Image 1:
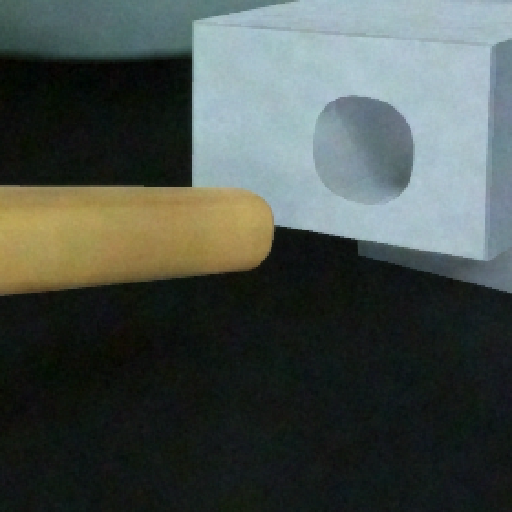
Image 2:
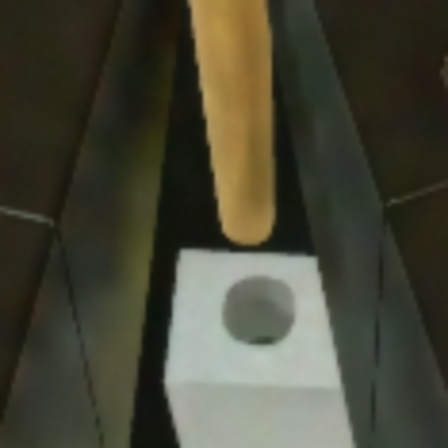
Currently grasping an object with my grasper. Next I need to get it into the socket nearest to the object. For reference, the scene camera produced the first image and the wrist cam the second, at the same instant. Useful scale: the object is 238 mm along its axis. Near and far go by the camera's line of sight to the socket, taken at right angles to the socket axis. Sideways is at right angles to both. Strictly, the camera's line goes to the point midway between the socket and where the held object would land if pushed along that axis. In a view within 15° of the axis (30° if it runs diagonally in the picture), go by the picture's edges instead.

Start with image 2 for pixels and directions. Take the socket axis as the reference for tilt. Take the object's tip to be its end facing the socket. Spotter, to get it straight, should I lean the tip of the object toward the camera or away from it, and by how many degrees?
Toward the camera, 11°

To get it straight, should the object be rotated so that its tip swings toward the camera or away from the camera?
Toward the camera

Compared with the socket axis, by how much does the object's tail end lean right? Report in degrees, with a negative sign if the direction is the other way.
1

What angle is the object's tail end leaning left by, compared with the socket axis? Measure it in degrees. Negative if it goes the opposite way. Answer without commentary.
-1

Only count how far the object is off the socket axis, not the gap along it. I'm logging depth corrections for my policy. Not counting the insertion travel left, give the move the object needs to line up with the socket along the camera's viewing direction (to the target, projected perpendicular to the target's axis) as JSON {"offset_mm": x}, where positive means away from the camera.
{"offset_mm": -2.5}
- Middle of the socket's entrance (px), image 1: [362, 150]
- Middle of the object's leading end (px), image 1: [244, 228]
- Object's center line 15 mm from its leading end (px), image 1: [138, 233]
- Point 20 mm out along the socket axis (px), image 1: [259, 190]
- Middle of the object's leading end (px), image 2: [247, 222]
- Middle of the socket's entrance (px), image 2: [259, 310]
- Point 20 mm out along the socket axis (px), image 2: [251, 249]
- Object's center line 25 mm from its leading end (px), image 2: [243, 166]
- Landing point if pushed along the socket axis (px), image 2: [257, 294]
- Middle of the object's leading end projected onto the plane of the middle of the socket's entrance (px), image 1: [366, 176]

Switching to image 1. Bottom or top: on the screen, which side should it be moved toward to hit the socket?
top
